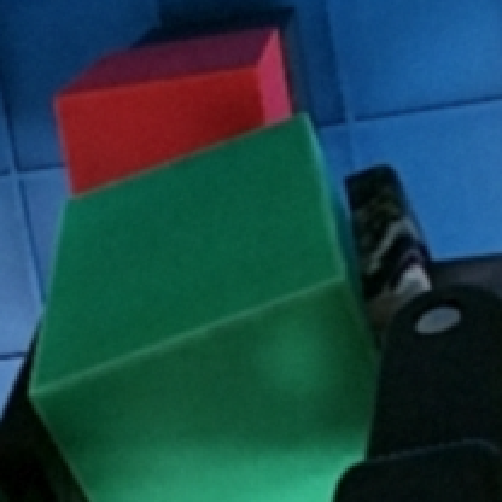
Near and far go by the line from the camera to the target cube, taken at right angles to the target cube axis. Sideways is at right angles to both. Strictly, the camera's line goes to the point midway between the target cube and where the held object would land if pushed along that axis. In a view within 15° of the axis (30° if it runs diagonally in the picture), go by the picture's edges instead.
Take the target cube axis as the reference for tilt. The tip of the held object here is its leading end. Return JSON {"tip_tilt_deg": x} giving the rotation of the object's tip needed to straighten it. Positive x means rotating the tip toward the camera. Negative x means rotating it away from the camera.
{"tip_tilt_deg": -8.8}

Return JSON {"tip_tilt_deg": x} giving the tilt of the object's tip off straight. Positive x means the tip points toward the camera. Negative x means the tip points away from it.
{"tip_tilt_deg": 8.8}

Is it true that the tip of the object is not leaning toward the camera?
No

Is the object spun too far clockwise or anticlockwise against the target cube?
anticlockwise

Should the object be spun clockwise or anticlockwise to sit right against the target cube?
clockwise

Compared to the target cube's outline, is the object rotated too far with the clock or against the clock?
against

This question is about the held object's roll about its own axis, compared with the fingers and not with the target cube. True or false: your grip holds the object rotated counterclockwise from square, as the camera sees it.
False

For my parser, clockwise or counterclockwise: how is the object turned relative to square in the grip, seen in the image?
clockwise

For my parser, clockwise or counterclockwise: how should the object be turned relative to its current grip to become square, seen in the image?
counterclockwise

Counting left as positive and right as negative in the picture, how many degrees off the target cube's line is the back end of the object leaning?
-14.9°

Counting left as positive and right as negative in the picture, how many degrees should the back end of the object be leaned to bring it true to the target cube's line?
14.9°

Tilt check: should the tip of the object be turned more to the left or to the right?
right

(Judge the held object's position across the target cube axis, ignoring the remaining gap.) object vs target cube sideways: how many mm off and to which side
12.3 mm, right
